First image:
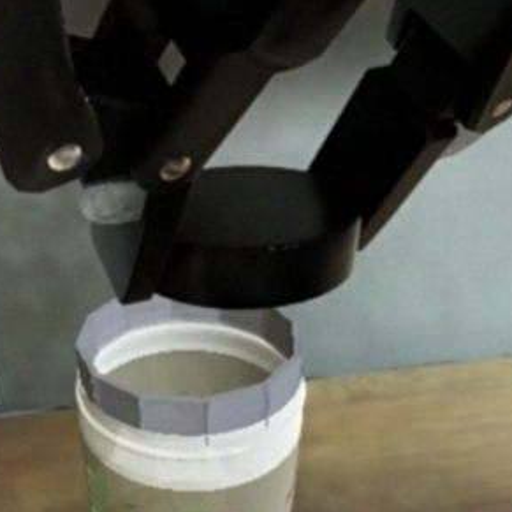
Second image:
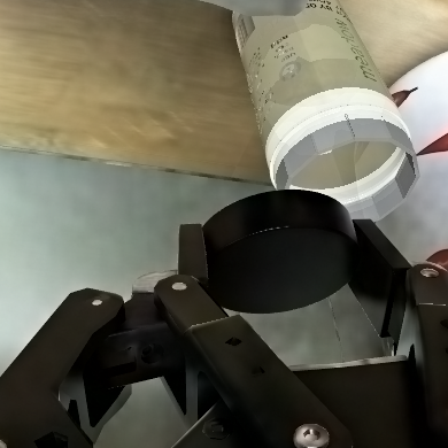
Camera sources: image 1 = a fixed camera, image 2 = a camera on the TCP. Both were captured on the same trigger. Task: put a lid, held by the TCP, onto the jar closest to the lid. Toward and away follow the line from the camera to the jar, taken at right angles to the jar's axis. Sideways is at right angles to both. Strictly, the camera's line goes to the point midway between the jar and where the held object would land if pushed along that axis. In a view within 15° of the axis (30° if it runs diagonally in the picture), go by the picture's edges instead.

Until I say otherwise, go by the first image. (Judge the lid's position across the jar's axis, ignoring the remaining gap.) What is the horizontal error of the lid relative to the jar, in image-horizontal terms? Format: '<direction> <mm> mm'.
right 10.2 mm
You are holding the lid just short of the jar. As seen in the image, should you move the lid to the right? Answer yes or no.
No
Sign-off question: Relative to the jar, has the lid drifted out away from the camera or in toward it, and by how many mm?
Out away from the camera, 27.3 mm
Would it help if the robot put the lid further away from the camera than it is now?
No
